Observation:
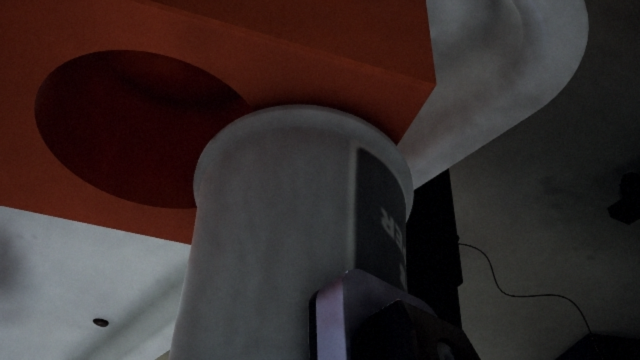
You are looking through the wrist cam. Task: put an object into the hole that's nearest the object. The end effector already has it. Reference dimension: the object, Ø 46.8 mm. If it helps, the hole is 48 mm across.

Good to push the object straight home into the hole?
Not yet. Swing the object's back end 8.9° to the far side, pivoting on its leading end. Move the object 33.1 mm left and 1.8 mm to the near side. Then push it straight in.
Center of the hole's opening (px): (153, 141)
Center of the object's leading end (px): (303, 192)
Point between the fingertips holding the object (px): (287, 352)
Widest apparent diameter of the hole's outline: 239 px
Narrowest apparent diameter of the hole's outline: 150 px
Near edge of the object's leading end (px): (330, 105)
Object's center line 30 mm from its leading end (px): (294, 305)
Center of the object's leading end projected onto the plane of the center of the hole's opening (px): (305, 173)
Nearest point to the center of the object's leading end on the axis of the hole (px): (148, 159)
